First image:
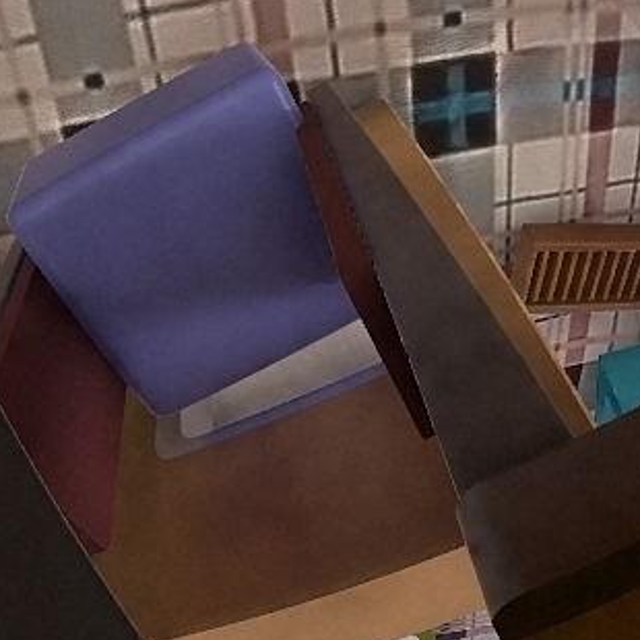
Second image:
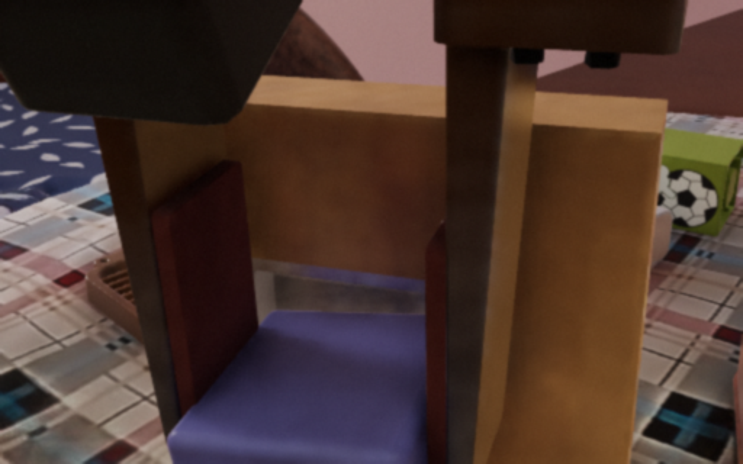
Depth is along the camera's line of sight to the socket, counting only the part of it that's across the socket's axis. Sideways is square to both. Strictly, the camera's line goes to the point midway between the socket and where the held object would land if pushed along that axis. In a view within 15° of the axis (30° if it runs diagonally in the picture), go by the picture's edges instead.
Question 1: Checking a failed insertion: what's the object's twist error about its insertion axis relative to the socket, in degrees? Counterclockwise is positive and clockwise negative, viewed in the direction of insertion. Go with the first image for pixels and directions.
7.4°

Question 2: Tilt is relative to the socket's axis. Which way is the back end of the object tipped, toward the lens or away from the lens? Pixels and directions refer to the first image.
Away from the lens

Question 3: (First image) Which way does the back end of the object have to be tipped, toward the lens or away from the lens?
Toward the lens

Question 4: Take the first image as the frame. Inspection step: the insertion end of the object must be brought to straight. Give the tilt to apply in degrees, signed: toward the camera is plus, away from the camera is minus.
-1.9°

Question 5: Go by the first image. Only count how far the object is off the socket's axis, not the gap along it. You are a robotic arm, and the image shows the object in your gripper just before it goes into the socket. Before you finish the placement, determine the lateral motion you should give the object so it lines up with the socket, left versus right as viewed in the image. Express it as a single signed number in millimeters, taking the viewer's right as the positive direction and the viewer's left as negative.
+5.2 mm

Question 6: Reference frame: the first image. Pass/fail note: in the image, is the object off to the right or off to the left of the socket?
Off to the left

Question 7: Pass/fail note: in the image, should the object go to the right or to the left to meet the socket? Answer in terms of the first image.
To the right

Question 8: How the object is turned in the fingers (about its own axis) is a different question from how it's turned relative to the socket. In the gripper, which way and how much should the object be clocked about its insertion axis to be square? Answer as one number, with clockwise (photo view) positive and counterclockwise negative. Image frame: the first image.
7.6°
